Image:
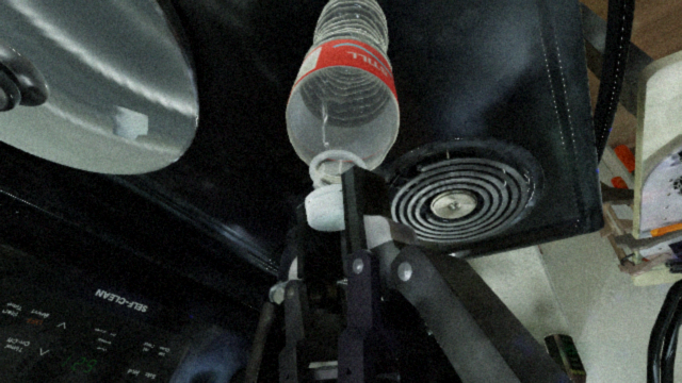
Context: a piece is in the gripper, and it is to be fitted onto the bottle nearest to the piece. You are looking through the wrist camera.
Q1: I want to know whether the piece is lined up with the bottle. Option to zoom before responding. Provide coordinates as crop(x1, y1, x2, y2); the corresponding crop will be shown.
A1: crop(290, 130, 400, 240)
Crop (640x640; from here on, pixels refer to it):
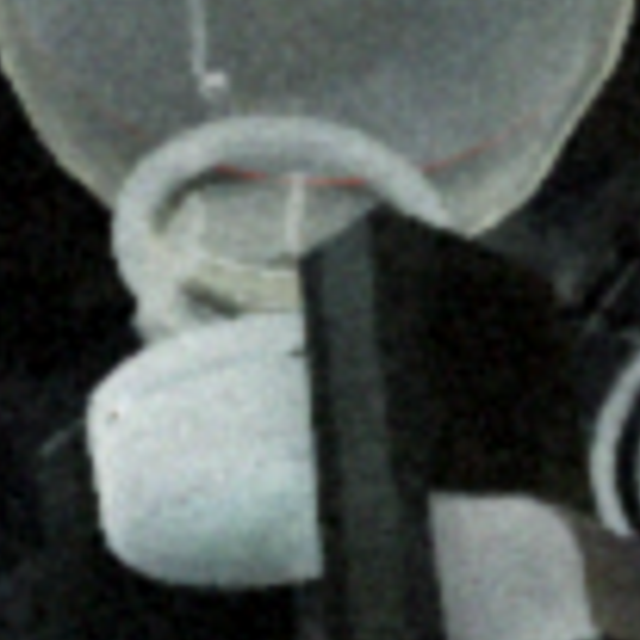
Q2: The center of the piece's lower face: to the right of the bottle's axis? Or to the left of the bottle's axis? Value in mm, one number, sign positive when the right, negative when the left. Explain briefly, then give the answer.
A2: Leading end at [262, 395], bottle at [277, 340]
Gap along the axis ≈ 5.2 mm
Pushed straight on, it lands at [268, 346]
Its miss has a component of 8.9 px to the left
Scale that way ≈ 12.34 px/mm
Offset = 8.9 / 12.34 = 0.7 mm
Answer: -0.7
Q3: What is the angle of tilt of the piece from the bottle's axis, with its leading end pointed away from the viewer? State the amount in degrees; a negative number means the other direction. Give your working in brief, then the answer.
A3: If it were straight, the piece would be seen about 51° from end-on
It's seen about 64° from end-on
Its tail end leans 64 - 51 = 13° away from the viewer, so its leading end points toward the viewer
Answer: -13
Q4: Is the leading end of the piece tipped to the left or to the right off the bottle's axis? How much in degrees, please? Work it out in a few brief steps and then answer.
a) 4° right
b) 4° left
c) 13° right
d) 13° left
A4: Leading end at [262, 395]
10 mm back along its center line: [278, 510]
If it were straight, that would be at [250, 495]
The difference has a component of 29.3 px to the right
At about 13.13 px/mm, that's 29.3 / 13.13 = 2.2 mm
Its tail end leans asin(2.2 / 10) = 13° that way, so its leading end points to the left
Answer: d
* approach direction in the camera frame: [0.08, -0.76, 0.65]
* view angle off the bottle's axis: 49°
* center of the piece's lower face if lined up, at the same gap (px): [272, 389]
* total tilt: 18°
